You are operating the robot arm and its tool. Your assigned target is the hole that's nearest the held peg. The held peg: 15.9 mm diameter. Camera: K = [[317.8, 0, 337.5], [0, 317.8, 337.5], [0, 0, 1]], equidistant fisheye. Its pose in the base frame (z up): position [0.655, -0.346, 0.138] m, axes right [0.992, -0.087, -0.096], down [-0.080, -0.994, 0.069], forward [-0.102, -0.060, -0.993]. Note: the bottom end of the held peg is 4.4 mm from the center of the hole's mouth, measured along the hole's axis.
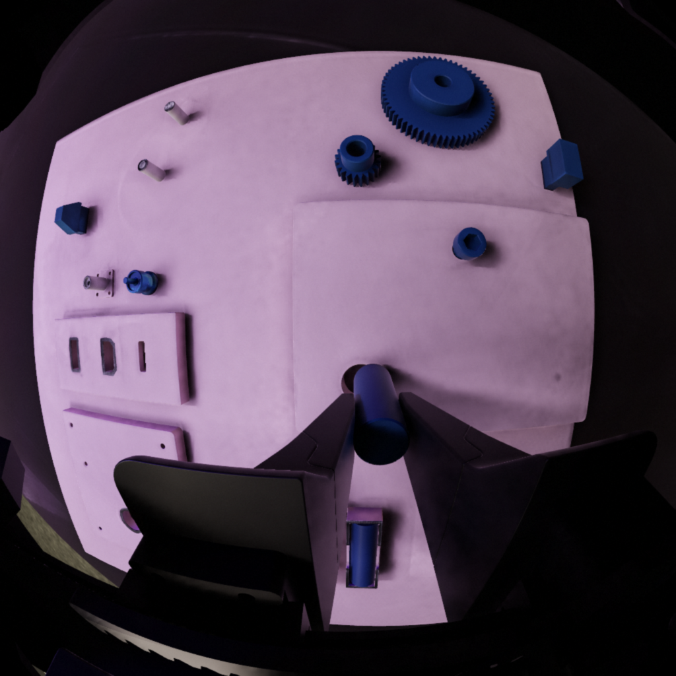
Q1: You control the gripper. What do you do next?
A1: Swing the held peg's back end 2.7° left and 9.0° up in the image, pivoting on its leading end. Move the held peg 4.8 mm left and 2.1 mm down in the image. Then slide it straight in.
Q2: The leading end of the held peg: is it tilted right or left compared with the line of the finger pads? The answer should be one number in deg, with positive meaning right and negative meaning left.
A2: +1.5
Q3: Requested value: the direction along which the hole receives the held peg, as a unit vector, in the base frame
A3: [0.00, 0.00, -1.00]
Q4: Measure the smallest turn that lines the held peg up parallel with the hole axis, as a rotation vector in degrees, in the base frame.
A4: [-9, -2, 0]
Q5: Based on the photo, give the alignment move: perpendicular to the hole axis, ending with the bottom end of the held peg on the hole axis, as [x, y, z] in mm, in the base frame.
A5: [-5.0, -1.7, 0.0]
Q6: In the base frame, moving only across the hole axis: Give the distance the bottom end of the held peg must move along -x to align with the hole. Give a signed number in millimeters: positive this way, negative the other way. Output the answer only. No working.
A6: +5.0
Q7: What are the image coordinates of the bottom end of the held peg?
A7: (372, 381)
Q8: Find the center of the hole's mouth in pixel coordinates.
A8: (361, 383)
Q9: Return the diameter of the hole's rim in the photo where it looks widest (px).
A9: 39
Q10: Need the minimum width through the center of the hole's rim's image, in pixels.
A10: 38
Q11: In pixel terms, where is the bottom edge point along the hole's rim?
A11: (360, 402)
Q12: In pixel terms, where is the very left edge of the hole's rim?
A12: (341, 383)
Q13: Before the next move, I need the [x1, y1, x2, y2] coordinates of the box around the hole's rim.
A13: [341, 364, 380, 402]
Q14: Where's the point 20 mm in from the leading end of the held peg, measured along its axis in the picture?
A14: (375, 400)
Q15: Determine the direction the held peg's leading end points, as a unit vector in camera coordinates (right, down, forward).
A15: [0.05, -0.22, 0.97]
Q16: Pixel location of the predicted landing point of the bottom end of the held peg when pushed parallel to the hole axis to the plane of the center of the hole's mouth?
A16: (372, 379)
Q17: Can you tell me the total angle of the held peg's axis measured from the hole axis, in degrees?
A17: 9.4
